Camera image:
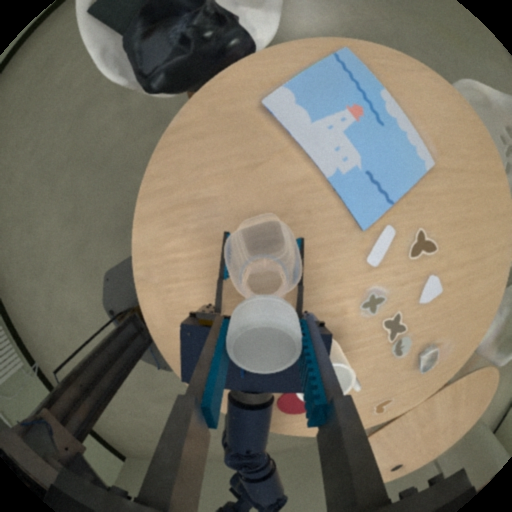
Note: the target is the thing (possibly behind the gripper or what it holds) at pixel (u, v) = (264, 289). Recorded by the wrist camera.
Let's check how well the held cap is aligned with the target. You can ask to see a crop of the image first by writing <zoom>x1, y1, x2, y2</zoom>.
<zoom>190, 210, 340, 360</zoom>
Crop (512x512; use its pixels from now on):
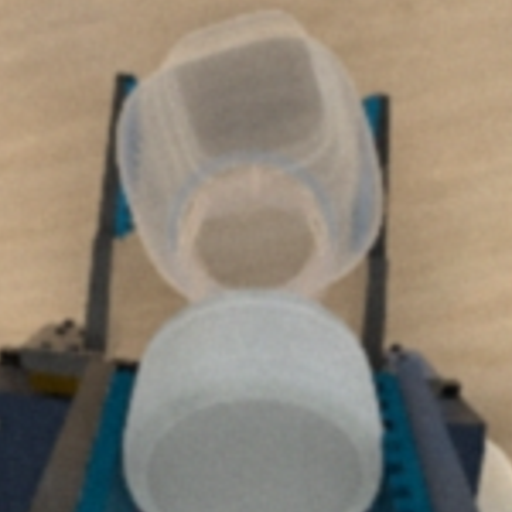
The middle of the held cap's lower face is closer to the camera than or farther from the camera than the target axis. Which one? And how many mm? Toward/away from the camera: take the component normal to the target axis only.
farther, 7 mm
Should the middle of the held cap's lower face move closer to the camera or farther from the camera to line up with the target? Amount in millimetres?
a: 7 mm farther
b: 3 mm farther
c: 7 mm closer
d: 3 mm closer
c
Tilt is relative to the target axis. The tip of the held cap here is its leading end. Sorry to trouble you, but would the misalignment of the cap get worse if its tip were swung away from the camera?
No
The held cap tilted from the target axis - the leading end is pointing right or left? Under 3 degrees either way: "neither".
neither
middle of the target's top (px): [254, 269]
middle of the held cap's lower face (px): [254, 378]
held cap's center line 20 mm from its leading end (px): [254, 472]
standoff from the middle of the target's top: 24 mm
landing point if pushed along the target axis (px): [253, 309]
